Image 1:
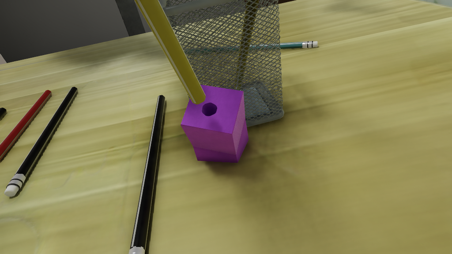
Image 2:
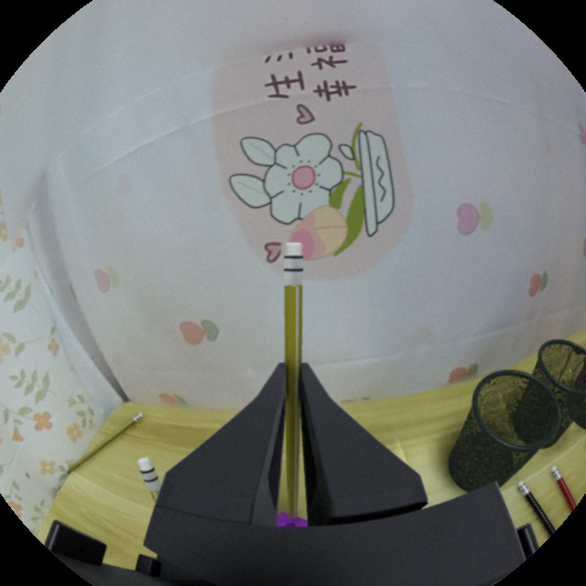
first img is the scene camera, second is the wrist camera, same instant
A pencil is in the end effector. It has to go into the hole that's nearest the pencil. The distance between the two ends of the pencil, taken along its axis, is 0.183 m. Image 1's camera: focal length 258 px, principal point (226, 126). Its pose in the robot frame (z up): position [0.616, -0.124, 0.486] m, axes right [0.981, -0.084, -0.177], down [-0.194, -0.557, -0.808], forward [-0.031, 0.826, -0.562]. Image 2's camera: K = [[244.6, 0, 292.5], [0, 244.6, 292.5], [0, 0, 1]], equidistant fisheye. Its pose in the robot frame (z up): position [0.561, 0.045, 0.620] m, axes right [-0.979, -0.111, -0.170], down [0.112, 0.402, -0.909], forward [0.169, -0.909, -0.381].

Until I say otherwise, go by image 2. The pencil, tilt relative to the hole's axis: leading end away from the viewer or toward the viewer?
away
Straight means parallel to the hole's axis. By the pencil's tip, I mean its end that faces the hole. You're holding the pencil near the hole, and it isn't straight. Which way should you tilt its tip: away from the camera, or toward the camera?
toward
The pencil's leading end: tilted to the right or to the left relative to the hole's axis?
left
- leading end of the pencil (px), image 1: (199, 99)
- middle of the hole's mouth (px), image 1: (209, 109)
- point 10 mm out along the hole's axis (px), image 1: (206, 99)
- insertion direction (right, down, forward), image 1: [0.10, 0.43, 0.90]
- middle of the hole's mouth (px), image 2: (290, 526)
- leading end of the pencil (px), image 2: (292, 514)
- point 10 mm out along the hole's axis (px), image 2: (288, 518)
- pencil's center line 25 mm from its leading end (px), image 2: (292, 497)
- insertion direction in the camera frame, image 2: [0.11, 0.99, -0.12]
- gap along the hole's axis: 14 mm
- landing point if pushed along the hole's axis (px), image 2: (294, 525)
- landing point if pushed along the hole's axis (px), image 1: (203, 112)
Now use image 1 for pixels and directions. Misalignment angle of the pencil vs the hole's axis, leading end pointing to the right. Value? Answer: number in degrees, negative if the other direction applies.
7
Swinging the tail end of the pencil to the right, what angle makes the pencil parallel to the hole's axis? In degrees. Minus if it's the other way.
7
